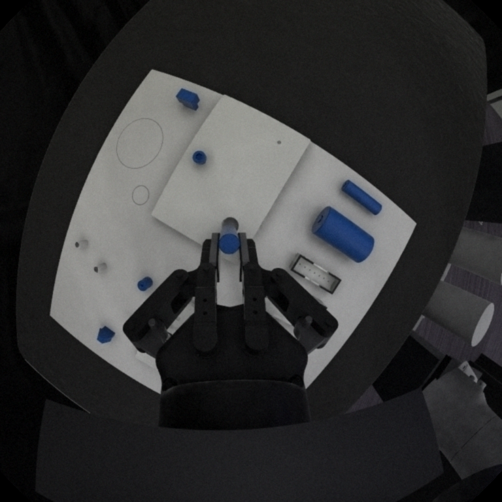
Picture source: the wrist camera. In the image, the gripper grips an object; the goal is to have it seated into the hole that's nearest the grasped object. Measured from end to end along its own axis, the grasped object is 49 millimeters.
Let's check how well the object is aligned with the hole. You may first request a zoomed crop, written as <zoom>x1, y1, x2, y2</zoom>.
<zoom>170, 200, 270, 300</zoom>
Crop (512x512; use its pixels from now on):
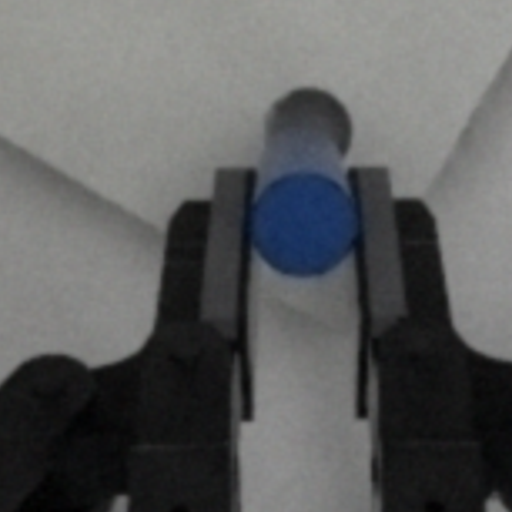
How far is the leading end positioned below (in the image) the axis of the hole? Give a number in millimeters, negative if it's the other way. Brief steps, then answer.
Leading end at [300, 169], hole at [307, 132]
Gap along the axis ≈ 4.4 mm
Pushed straight in, it lands at [302, 167]
Its miss has a component of 34.8 px toward the bottom of the picture
Scale that way ≈ 5.23 px/mm
Offset = 34.8 / 5.23 = 6.7 mm
Answer: 6.7
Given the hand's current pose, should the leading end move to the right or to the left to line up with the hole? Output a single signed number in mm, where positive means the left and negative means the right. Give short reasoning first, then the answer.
Leading end at [300, 169], hole at [307, 132]
Gap along the axis ≈ 4.4 mm
Pushed straight in, it lands at [302, 167]
Its miss has a component of 5.0 px to the left
Scale that way ≈ 5.22 px/mm
Offset = 5.0 / 5.22 = 1.0 mm
Answer: -1.0
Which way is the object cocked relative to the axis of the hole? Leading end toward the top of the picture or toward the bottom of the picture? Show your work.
Leading end at [300, 169]
30 mm back along its center line: [302, 200]
If it were straight, that would be at [283, 183]
The difference has a component of 17.9 px toward the bottom of the picture
At about 6.14 px/mm, that's 17.9 / 6.14 = 2.9 mm
Its rear end leans asin(2.9 / 30) = 6° that way, so its leading end points toward the top of the picture
Answer: Up
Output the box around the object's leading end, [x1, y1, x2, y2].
[258, 127, 342, 210]
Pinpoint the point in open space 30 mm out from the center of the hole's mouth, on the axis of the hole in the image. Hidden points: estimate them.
[291, 140]
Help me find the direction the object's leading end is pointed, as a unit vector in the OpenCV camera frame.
[-0.11, -0.25, 0.96]
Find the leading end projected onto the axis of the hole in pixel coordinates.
[305, 133]
